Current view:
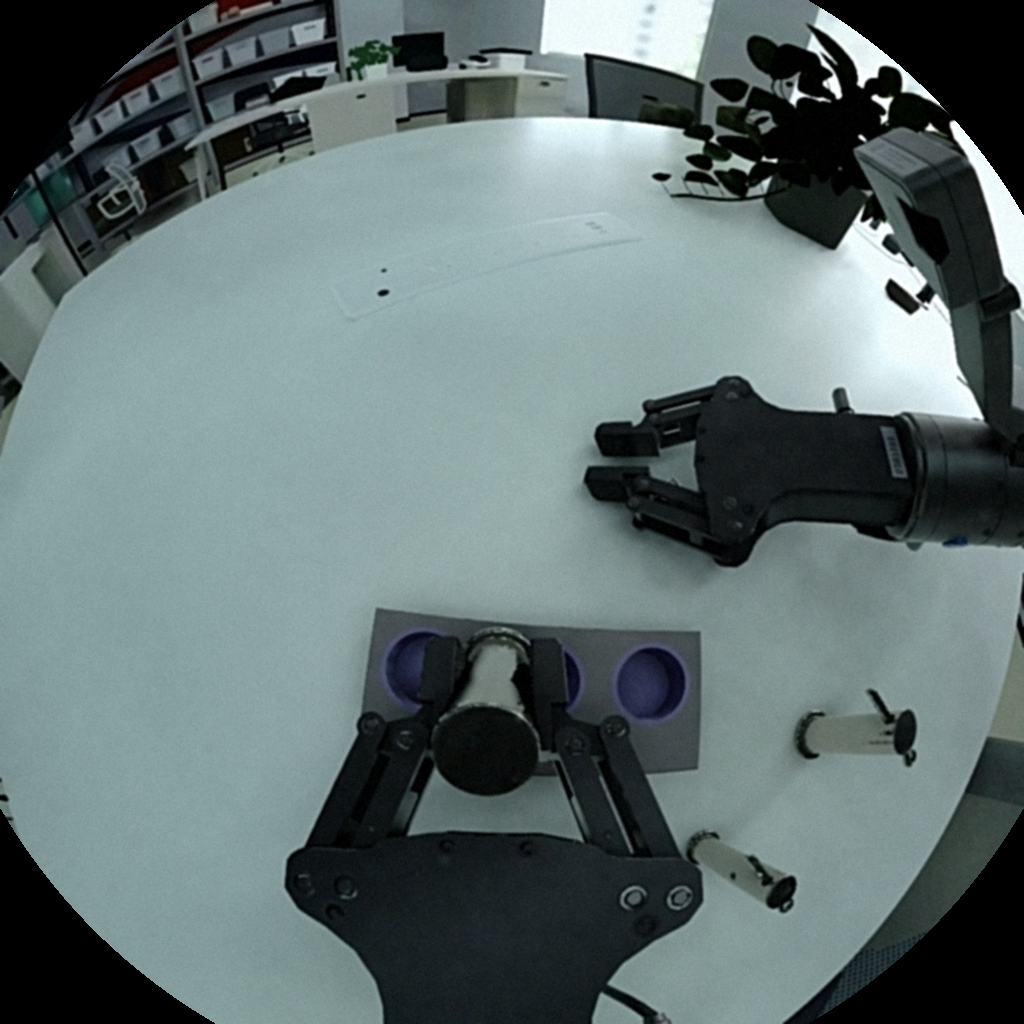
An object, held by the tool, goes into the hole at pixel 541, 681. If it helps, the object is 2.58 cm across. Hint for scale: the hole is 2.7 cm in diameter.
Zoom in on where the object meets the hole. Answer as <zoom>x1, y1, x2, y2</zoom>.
<zoom>340, 520, 630, 810</zoom>
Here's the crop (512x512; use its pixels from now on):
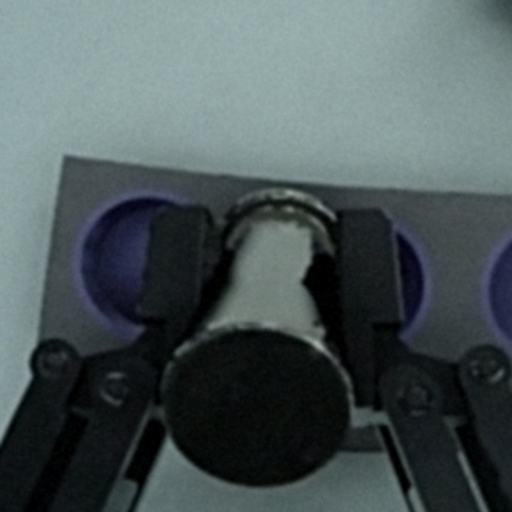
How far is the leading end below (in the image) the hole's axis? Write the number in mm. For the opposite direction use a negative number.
-5.5
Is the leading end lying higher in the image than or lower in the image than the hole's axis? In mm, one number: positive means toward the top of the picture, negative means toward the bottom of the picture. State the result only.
+5.5
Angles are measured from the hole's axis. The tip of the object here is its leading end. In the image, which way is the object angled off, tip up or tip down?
Tip up
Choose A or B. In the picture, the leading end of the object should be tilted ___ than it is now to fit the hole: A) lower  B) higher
A
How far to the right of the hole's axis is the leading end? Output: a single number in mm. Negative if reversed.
-14.7
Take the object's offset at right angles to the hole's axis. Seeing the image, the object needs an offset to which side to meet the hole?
The right
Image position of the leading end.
[280, 255]
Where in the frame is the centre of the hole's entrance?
[355, 285]
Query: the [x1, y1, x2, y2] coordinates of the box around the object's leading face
[211, 188, 349, 319]
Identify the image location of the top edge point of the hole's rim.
[354, 217]
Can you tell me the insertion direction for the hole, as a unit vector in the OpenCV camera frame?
[-0.05, 0.42, 0.91]
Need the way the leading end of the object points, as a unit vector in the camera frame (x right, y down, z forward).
[0.01, 0.12, 0.99]
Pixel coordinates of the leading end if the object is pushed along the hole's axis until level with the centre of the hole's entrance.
[279, 257]
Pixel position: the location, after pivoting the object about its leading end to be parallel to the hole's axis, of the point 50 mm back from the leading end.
[288, 229]
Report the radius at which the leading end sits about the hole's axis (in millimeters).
15.7 mm
